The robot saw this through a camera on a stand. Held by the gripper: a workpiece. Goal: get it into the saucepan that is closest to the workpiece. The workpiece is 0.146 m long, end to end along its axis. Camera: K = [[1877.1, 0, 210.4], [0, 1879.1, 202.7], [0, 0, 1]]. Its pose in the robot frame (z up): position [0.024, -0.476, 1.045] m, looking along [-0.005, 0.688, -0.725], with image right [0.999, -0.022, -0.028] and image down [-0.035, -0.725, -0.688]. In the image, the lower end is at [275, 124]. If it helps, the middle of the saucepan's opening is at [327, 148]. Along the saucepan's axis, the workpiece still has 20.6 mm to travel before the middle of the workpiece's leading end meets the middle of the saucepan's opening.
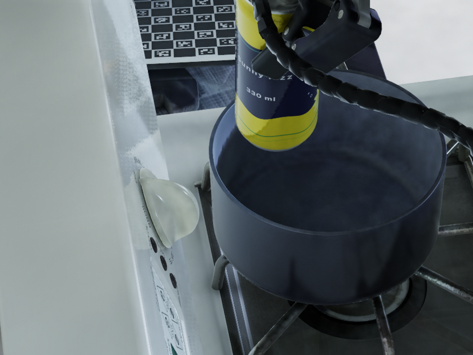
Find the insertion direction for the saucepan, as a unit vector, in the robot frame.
[0.00, 0.00, -1.00]

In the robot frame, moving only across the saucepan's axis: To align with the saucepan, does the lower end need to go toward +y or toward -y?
-y

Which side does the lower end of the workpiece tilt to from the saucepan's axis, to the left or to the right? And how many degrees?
left, 1°

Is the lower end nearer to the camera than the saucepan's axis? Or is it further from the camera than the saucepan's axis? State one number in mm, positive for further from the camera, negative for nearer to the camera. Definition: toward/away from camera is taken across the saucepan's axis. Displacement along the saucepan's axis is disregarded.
2.3

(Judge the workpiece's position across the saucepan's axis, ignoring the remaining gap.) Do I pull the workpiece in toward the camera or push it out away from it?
Pull it in toward the camera, 2.3 mm.

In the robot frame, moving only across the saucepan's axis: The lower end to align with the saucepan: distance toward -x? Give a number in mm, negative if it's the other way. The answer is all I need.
-35.7

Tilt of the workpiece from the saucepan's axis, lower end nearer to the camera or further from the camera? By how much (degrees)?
further, 8°

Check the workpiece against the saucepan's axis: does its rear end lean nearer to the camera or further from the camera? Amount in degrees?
nearer, 8°
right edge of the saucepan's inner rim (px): [442, 149]
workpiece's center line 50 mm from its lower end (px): [277, 77]
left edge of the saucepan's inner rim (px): [212, 146]
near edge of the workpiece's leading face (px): [275, 152]
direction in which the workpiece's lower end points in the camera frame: [0.01, 0.58, 0.81]
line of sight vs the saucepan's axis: 45°
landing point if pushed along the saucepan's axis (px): [276, 145]
